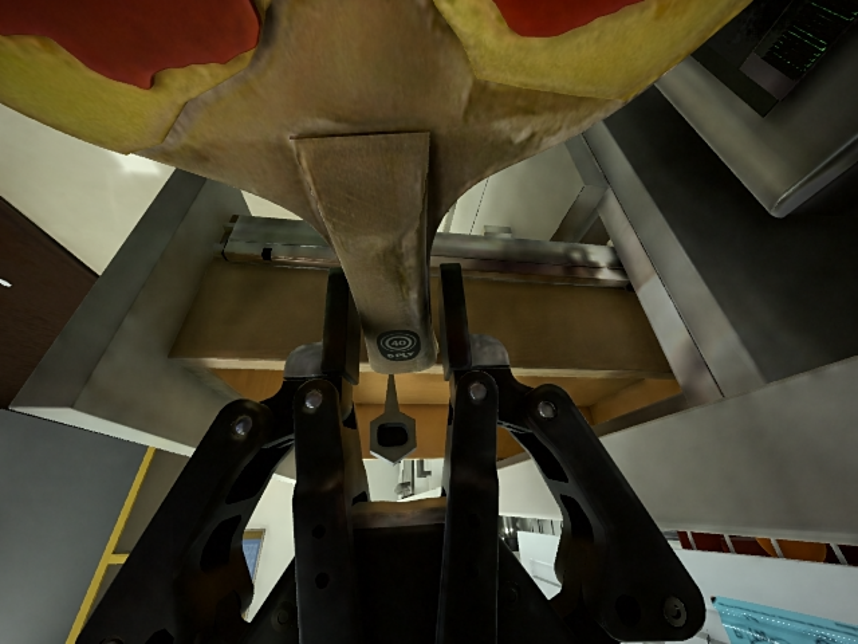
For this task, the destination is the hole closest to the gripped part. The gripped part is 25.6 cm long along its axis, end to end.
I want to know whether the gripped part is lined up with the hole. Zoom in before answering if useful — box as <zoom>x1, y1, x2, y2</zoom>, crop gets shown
<zoom>170, 70, 690, 590</zoom>
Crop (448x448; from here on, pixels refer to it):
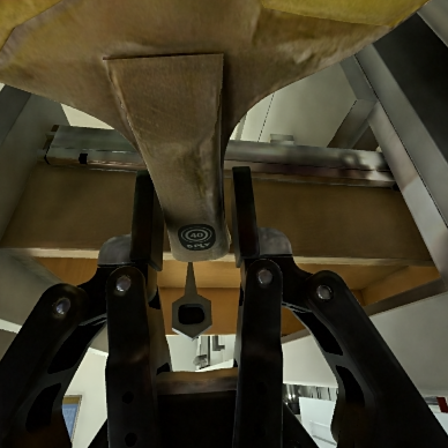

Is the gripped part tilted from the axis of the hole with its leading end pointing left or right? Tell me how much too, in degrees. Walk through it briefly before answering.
Leading end at [201, 242]
50 mm back along its center line: [193, 187]
If it were straight, that would be at [206, 187]
The difference has a component of 12.5 px left
At about 2.53 px/mm, that's 12.5 / 2.53 = 4.9 mm
Its rear end leans asin(4.9 / 50) = 6° that way, so its leading end points right
Answer: 6 degrees right

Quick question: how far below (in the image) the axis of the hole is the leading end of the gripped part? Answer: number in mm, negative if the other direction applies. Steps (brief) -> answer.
Leading end at [201, 242], hole at [191, 313]
Gap along the axis ≈ 208.7 mm
Pushed straight in, it lands at [195, 315]
Its miss has a component of 1.4 px down in the image
Scale that way ≈ 0.84 px/mm
Offset = 1.4 / 0.84 = 1.7 mm
Answer: 1.7

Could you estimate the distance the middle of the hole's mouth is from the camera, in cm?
34.7 cm
